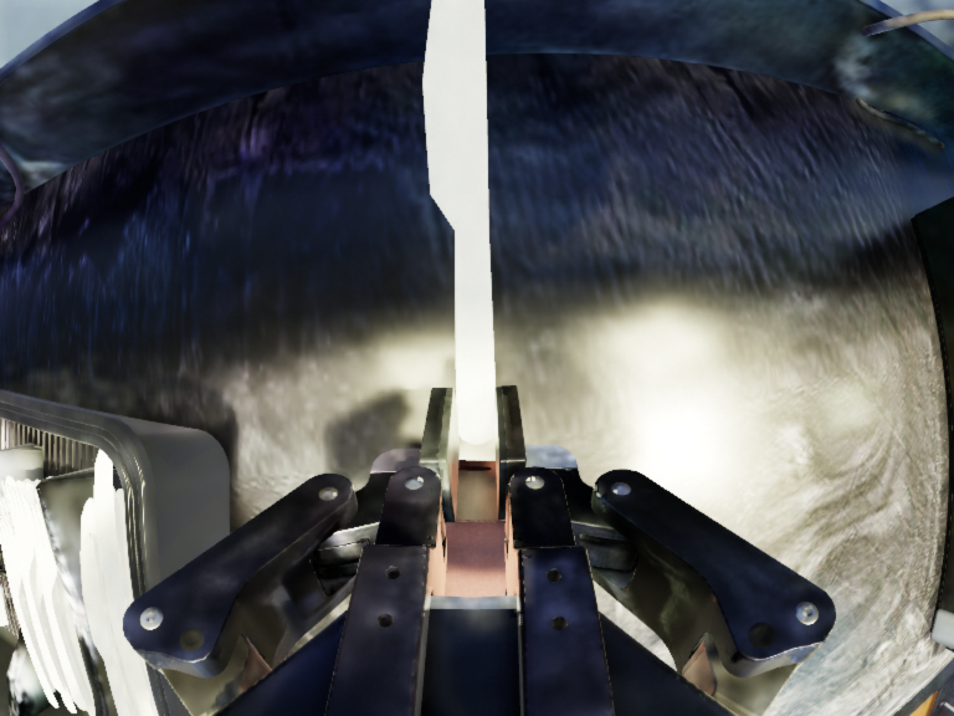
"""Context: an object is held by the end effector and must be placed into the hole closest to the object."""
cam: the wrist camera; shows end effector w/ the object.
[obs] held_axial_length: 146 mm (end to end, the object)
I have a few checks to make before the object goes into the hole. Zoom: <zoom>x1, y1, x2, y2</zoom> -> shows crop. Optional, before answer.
<zoom>350, 270, 580, 500</zoom>
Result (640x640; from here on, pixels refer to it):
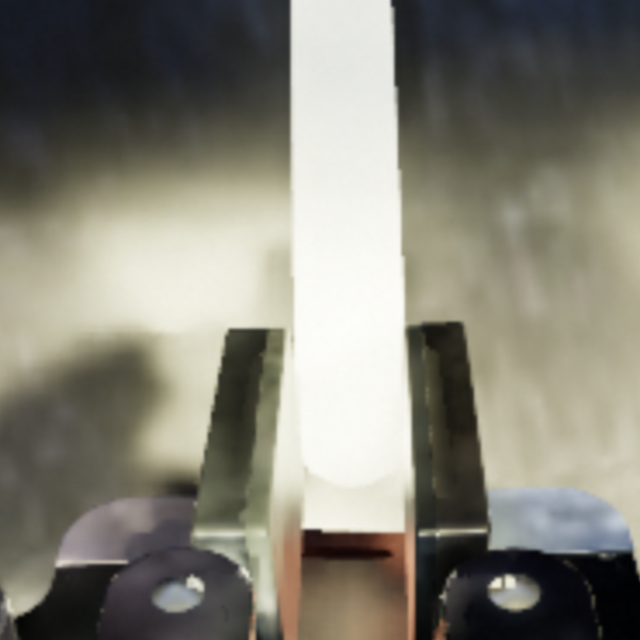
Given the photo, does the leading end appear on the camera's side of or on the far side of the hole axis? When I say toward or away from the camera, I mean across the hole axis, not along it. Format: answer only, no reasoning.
Far side
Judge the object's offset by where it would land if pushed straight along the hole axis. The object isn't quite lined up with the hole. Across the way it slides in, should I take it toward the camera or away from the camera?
toward
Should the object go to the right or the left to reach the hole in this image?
The left
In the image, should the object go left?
Yes
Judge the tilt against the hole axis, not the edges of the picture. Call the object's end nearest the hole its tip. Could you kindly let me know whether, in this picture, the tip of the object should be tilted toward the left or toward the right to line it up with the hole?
The tip should be tilted toward the left.
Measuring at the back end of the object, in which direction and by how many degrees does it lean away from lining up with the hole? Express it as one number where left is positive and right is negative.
+6°
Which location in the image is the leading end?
(355, 483)
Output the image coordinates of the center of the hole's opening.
(337, 553)
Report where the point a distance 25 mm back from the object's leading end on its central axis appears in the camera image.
(344, 295)
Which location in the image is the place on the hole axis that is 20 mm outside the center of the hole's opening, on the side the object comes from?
(346, 413)
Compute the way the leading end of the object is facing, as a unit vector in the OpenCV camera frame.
[0.05, 0.90, 0.43]
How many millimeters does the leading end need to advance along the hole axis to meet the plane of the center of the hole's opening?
7.5 mm
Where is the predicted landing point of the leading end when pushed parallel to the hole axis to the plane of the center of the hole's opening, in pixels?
(351, 532)
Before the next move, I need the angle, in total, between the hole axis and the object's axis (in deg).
6
